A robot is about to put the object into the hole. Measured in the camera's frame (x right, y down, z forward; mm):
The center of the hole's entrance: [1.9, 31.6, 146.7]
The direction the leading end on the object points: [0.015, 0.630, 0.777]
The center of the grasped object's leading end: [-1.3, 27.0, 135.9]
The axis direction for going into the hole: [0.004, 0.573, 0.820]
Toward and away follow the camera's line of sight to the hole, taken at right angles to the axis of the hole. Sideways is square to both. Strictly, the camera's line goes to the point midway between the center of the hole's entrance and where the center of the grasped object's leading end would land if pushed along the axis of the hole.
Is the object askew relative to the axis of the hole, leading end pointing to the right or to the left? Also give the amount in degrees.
Right, 1°
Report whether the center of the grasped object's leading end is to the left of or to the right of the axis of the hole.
Left
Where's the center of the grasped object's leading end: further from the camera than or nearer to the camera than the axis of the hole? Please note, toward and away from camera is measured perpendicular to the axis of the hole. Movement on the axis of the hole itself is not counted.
Nearer
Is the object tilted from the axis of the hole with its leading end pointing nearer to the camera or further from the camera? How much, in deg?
Nearer, 4°
